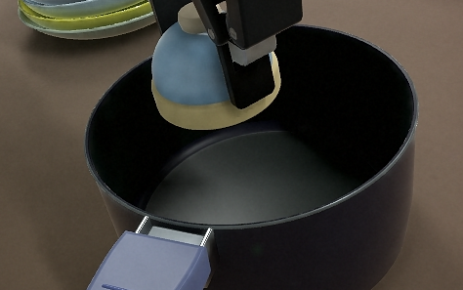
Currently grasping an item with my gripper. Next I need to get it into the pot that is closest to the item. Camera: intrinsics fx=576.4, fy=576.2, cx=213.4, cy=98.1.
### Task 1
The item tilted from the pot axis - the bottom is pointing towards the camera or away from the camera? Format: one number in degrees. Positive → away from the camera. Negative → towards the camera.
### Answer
1

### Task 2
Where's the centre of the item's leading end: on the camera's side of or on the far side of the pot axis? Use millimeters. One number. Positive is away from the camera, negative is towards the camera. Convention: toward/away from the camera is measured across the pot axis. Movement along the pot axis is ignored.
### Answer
4.2

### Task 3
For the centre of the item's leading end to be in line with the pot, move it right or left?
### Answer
right

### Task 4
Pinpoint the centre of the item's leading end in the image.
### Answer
[218, 90]

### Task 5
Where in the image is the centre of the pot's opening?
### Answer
[244, 103]

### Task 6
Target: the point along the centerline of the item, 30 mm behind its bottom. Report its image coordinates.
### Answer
[205, 40]

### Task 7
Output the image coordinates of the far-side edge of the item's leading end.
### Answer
[213, 58]

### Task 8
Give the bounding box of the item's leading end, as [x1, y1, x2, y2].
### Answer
[157, 56, 280, 130]

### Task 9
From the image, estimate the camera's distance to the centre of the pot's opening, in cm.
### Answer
29.9 cm

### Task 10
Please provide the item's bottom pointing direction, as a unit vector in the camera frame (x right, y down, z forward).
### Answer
[0.20, 0.80, 0.57]

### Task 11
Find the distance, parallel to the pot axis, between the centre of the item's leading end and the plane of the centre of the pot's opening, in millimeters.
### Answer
8.3 mm

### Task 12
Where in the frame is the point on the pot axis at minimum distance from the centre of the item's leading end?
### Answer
[242, 90]
